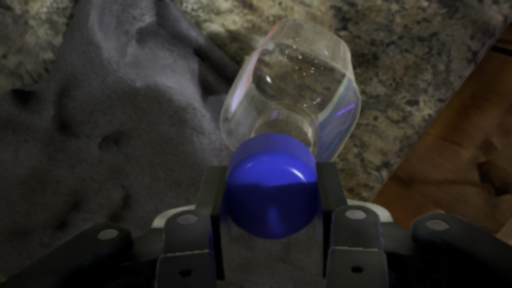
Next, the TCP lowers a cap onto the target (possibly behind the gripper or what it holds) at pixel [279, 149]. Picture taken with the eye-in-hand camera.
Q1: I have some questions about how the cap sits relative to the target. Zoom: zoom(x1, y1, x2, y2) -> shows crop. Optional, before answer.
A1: zoom(180, 70, 340, 230)
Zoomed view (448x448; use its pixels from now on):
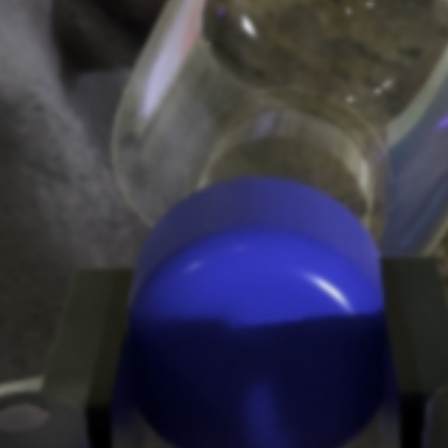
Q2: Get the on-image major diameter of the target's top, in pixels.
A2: 179
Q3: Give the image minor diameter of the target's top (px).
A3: 166
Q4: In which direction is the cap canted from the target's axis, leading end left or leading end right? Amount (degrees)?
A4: 5° left
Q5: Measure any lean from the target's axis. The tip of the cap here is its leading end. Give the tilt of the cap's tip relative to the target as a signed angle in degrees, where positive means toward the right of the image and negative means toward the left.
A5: -5°
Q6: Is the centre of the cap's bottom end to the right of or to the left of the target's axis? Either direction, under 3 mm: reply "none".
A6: none
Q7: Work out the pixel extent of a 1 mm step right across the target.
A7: 7.0
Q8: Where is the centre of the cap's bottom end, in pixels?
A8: (258, 295)
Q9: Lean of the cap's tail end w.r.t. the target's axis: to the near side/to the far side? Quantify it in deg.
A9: 1° to the near side
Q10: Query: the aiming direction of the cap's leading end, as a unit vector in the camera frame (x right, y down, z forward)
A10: [0.04, -0.34, 0.94]
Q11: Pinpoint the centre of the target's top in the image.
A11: (279, 221)
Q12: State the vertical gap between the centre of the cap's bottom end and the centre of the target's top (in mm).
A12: 30
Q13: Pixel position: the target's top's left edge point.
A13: (192, 201)
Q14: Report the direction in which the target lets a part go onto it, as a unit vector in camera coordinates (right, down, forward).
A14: [0.12, -0.34, 0.93]
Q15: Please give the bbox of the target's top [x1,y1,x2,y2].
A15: [191, 137, 368, 303]
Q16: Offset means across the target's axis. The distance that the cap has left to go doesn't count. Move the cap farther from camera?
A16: Yes
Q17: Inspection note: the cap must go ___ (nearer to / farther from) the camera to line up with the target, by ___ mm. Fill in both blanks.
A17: Farther from, 2 mm
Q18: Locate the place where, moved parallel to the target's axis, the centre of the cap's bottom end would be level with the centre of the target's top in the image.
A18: (279, 210)
